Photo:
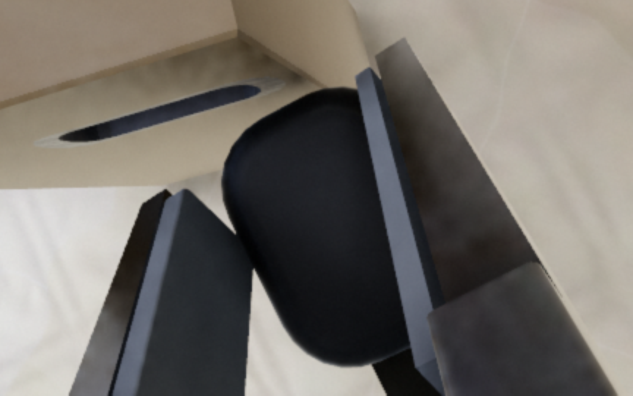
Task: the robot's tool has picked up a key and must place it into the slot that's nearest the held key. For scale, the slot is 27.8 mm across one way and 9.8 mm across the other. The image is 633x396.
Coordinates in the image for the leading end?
[285, 106]
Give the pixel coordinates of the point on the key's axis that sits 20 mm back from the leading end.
[351, 239]
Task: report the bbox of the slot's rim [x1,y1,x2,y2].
[58, 85, 260, 142]
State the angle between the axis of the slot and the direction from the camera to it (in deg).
78°
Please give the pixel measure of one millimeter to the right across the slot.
7.8
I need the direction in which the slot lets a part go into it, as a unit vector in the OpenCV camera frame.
[-0.24, -0.97, 0.07]
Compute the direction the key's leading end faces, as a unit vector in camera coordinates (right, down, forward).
[-0.45, -0.89, 0.02]
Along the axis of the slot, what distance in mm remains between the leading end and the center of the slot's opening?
2.8 mm
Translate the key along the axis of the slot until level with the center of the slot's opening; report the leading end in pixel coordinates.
[280, 87]
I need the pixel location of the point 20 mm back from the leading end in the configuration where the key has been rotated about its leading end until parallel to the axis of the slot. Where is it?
[320, 251]
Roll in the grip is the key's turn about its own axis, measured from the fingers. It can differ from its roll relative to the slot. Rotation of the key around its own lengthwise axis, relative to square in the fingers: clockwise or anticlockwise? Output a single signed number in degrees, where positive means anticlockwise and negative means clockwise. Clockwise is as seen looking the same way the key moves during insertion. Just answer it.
-6
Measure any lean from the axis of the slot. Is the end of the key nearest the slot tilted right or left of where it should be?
left
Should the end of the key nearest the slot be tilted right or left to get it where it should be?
right
